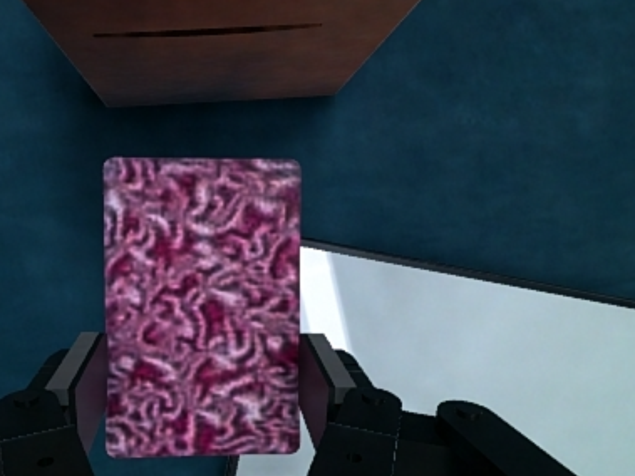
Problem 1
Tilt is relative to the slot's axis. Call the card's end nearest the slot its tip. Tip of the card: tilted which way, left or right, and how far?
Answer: 4° to the right
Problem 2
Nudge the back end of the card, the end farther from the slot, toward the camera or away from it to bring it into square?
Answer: Away from it
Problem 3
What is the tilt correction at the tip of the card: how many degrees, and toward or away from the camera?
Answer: 4° toward the camera
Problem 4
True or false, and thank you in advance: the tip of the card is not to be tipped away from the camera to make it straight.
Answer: True
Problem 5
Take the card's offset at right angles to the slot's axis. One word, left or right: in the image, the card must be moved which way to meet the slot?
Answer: right
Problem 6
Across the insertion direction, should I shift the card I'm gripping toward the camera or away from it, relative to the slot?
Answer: I should shift it toward the camera.
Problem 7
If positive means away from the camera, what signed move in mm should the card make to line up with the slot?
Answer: -10 mm
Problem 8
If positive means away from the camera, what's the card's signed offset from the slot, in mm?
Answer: +10 mm
